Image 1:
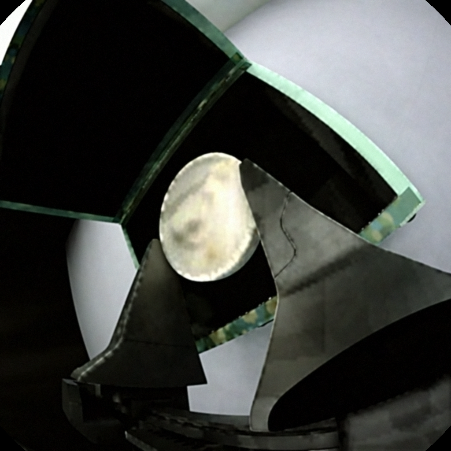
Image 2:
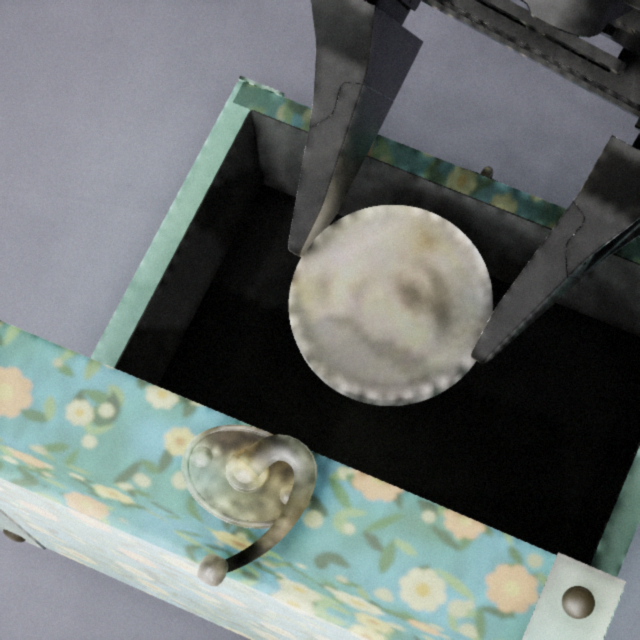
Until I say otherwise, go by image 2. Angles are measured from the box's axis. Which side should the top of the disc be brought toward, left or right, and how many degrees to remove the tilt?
Right, 4°
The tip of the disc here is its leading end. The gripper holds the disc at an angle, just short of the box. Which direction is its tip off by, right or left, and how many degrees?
Right, 4 degrees
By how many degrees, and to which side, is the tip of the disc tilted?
4° to the right
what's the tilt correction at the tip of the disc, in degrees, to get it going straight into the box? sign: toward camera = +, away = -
+5°
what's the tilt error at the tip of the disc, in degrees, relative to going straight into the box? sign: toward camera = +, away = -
-5°
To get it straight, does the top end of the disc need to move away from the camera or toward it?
Away
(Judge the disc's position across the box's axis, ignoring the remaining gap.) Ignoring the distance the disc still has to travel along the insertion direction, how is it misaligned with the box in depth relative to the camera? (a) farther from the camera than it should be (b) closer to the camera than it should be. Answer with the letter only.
a
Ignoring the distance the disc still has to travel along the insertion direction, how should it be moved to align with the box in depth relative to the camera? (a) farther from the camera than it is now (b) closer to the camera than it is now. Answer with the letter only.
b
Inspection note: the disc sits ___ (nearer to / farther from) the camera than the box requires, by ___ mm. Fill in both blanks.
Farther from, 9 mm
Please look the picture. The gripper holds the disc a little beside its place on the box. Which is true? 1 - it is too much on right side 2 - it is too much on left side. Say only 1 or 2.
2
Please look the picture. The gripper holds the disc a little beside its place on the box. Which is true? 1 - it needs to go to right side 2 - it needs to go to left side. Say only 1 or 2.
1
